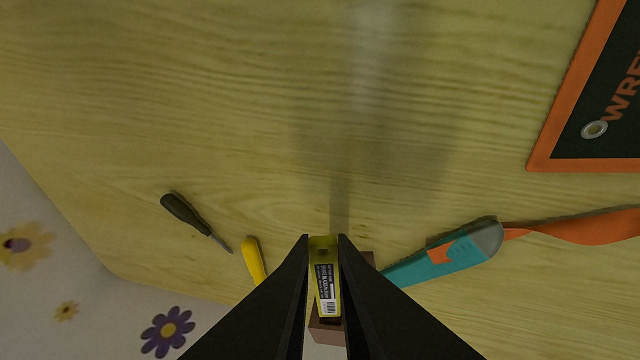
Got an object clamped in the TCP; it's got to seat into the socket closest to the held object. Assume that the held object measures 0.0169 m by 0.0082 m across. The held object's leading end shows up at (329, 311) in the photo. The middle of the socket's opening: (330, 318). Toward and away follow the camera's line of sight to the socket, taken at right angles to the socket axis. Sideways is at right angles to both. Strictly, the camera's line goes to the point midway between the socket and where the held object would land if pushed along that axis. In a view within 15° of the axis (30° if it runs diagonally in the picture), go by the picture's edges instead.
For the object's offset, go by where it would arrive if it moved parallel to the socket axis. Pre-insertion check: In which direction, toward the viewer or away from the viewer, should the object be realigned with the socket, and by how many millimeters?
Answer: Toward the viewer, 4 mm

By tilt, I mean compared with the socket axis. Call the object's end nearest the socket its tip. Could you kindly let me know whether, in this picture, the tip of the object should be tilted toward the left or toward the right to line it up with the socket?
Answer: The tip should be tilted toward the right.

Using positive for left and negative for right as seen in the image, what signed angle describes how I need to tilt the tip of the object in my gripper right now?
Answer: -5°

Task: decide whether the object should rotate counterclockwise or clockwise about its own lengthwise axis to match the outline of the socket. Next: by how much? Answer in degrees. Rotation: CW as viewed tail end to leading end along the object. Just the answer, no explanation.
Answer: 11° clockwise

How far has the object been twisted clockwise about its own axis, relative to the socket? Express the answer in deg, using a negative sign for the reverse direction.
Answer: -11

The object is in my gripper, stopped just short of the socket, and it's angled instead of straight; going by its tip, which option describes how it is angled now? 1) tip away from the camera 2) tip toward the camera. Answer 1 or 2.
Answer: 1

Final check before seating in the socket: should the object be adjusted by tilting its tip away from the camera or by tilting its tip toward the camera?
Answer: It should be adjusted by tilting its tip 14° toward the camera.

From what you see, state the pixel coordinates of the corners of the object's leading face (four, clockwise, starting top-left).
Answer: (319, 306), (339, 305), (340, 316), (319, 317)

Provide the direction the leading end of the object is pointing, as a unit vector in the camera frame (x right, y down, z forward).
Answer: [0.07, 0.74, 0.67]

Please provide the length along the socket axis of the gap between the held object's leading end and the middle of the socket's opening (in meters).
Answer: 0.003

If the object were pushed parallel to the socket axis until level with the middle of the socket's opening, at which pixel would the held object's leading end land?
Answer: (330, 313)

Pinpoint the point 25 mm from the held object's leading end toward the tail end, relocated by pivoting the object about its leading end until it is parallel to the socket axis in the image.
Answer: (322, 293)
